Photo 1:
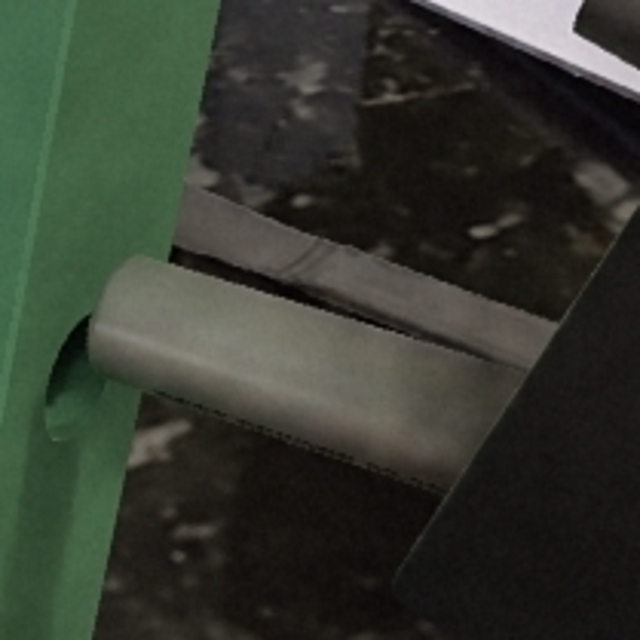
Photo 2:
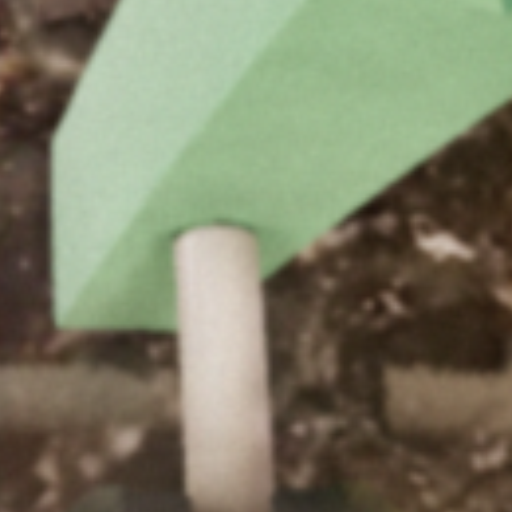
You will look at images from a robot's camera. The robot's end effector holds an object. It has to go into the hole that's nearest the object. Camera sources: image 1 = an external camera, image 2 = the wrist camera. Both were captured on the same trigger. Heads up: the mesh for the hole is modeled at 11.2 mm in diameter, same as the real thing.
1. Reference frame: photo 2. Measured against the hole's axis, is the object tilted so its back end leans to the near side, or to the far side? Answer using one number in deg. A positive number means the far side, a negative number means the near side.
0.0

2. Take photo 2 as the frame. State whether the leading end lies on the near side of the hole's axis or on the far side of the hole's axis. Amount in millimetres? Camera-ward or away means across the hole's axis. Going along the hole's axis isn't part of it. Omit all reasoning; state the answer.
7.5 mm to the near side

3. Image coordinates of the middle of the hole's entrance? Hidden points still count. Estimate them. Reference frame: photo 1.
(79, 377)

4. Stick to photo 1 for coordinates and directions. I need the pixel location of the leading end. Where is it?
(113, 314)

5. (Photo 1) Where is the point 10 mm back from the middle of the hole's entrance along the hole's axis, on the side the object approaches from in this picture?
(186, 414)

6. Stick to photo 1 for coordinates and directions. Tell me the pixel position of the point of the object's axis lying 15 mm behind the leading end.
(285, 369)

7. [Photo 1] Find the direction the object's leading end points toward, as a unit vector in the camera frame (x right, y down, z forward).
[-0.86, -0.29, 0.42]

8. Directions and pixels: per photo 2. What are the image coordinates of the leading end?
(216, 237)

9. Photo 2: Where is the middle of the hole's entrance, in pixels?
(214, 236)

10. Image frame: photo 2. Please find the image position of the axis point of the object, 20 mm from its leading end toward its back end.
(224, 390)

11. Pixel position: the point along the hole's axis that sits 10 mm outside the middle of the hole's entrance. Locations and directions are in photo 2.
(219, 306)

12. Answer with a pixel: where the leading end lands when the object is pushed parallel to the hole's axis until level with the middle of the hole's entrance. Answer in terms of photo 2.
(214, 214)

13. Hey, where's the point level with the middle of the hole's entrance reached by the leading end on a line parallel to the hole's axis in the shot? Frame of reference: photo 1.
(78, 302)

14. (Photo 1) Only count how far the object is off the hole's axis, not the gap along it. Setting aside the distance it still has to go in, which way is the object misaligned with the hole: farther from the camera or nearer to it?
Nearer
